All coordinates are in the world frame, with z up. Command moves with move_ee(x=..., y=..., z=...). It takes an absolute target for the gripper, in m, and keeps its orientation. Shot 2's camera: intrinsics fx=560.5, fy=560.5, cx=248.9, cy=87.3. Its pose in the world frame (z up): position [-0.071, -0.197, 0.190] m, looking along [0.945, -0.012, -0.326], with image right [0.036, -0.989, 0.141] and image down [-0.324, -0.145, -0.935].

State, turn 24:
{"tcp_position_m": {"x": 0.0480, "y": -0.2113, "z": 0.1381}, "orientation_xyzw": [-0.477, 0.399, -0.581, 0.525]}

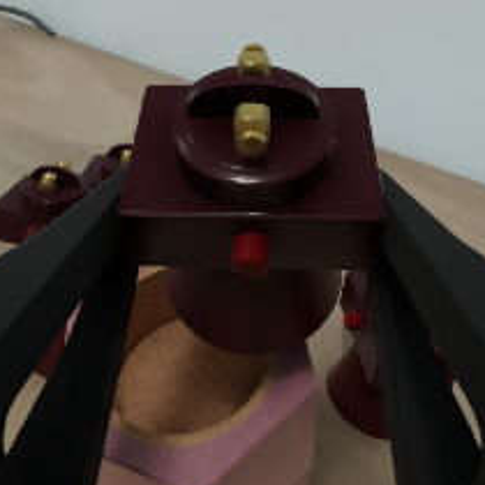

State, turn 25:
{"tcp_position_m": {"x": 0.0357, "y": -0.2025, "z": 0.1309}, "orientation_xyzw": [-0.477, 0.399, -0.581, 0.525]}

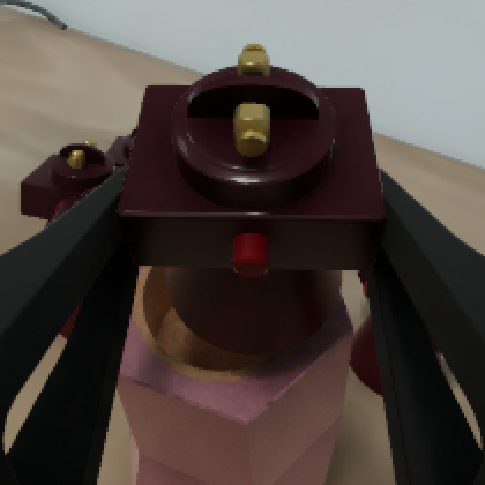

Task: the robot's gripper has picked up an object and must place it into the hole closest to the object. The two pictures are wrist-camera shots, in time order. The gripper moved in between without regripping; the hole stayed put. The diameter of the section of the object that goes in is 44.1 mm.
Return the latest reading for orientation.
[-0.477, 0.399, -0.581, 0.525]
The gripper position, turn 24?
{"x": 0.0480, "y": -0.2113, "z": 0.1381}
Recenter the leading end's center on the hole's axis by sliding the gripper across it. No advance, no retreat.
move_ee(x=0.0384, y=-0.1945, z=0.1304)
